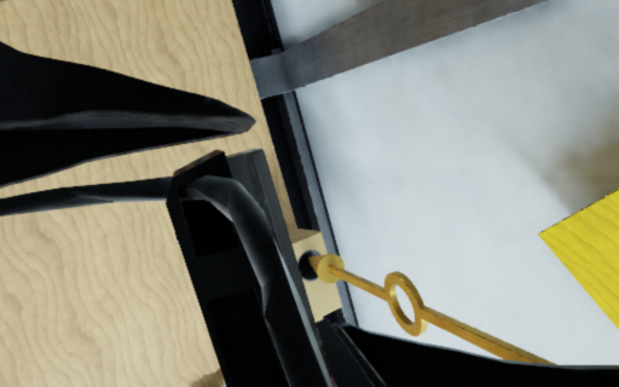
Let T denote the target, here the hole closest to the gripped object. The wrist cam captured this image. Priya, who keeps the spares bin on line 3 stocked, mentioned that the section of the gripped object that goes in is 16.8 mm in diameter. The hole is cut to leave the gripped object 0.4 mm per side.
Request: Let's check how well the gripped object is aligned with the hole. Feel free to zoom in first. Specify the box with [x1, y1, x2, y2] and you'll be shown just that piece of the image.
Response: [250, 200, 380, 330]
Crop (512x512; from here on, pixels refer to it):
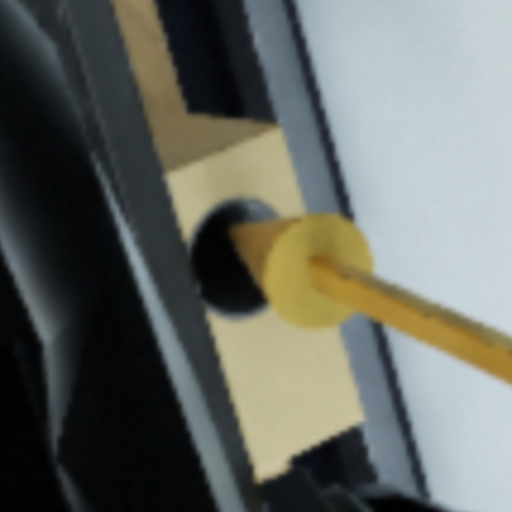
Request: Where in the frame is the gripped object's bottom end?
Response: (233, 232)
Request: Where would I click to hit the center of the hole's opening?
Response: (239, 258)
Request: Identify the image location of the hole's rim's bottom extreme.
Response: (227, 313)
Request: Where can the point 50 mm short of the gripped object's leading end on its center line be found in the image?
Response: (366, 293)
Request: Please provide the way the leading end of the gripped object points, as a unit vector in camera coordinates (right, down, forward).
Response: [-0.35, -0.05, 0.93]
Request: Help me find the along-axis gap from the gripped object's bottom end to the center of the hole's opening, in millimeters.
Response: 2 mm
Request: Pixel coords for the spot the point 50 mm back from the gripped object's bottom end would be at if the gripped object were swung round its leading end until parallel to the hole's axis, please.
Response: (416, 269)
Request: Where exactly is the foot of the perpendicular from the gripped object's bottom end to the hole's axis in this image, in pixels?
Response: (247, 260)
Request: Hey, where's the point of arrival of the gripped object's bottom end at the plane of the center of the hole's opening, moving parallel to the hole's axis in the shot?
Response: (226, 230)
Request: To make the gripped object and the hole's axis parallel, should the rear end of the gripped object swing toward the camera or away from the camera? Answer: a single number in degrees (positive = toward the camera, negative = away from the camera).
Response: -7.7
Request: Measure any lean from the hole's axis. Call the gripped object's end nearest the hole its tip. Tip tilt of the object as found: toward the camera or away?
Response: As found, the tip is tilted 7.7° away from the camera.
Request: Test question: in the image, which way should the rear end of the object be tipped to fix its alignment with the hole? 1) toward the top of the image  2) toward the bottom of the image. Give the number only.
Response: 1
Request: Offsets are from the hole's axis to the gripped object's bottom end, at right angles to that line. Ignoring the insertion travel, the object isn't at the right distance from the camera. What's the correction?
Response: Move it farther from the camera.
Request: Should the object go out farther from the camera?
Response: Yes
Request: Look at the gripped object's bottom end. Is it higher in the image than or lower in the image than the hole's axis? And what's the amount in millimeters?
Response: Higher, 4 mm
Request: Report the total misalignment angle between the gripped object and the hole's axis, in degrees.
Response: 9.3 degrees
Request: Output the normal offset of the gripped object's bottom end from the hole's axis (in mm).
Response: 5 mm
